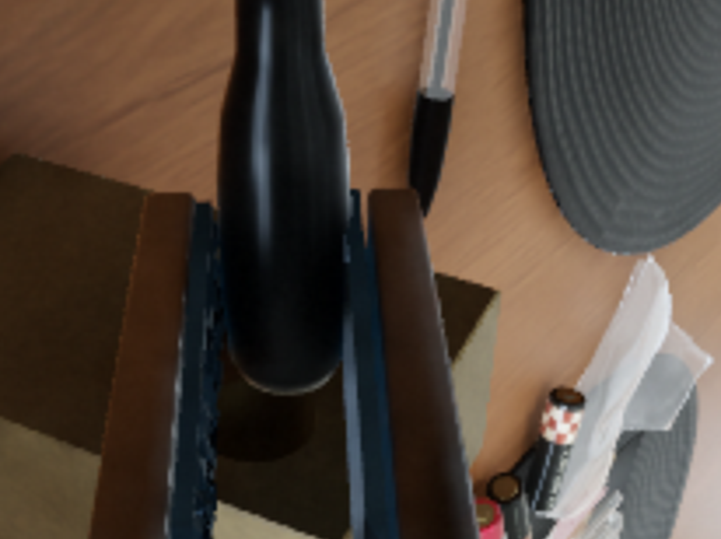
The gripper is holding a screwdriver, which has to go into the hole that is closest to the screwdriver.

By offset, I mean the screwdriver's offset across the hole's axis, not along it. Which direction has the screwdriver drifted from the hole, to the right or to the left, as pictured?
It has drifted to the right.
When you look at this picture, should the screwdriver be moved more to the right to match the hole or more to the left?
left
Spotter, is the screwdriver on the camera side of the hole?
Yes
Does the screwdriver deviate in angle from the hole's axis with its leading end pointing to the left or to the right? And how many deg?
0 degrees
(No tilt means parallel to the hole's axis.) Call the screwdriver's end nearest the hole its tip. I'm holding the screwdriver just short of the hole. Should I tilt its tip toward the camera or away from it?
Away from the camera.
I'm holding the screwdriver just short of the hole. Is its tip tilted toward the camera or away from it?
Toward the camera.
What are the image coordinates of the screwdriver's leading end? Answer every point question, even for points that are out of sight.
(287, 371)
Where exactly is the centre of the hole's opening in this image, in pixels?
(256, 418)
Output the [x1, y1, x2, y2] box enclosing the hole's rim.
[195, 378, 317, 462]
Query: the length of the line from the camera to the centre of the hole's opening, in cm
17.8 cm
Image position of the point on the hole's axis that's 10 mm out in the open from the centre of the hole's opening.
(254, 361)
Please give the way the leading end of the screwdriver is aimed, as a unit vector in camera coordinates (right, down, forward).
[0.03, 0.81, 0.59]
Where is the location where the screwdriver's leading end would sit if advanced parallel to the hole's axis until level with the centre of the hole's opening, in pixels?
(288, 430)
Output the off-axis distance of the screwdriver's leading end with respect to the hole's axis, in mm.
4.7 mm
